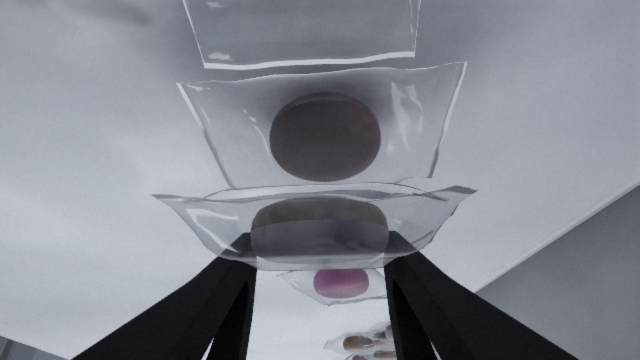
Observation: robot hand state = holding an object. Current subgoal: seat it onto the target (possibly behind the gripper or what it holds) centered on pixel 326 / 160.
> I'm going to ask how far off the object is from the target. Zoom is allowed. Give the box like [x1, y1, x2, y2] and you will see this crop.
[130, 20, 430, 320]
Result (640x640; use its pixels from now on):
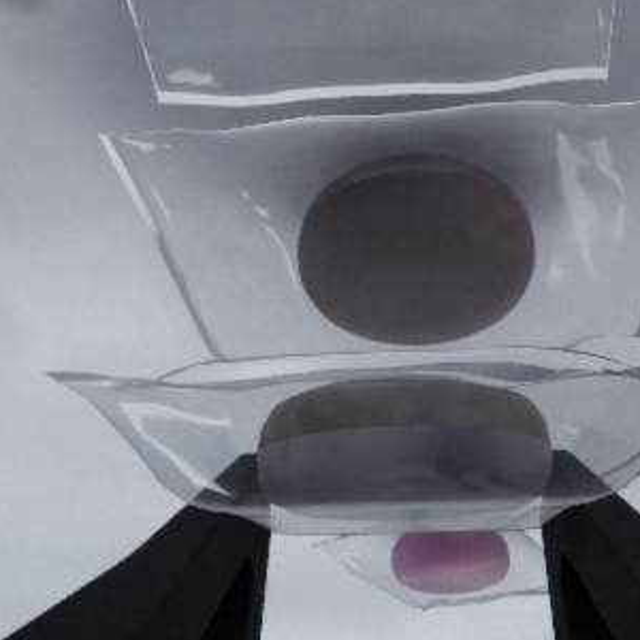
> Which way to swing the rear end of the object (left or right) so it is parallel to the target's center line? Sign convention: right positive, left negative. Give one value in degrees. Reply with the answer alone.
0.2
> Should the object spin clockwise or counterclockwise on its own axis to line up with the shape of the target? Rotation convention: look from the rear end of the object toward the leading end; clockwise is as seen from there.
Counterclockwise
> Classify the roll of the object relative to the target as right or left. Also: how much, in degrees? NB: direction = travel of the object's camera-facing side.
Right, 1.7 deg
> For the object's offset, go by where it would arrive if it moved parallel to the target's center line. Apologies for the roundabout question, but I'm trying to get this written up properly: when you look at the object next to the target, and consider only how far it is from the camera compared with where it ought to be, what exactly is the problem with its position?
It's too close to the camera
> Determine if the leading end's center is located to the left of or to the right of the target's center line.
Left
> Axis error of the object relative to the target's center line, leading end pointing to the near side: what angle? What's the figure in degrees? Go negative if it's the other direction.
15.6
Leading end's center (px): [402, 395]
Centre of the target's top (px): [418, 298]
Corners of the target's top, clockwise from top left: [244, 204], [577, 183], [547, 369], [304, 381]
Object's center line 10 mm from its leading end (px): [403, 462]
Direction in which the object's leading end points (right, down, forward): [-0.02, -0.95, 0.32]
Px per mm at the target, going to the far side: 3.6
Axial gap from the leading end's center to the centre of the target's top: 22.0 mm
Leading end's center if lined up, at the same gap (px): [423, 413]
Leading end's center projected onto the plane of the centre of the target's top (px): [399, 277]
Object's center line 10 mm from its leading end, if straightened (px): [403, 456]
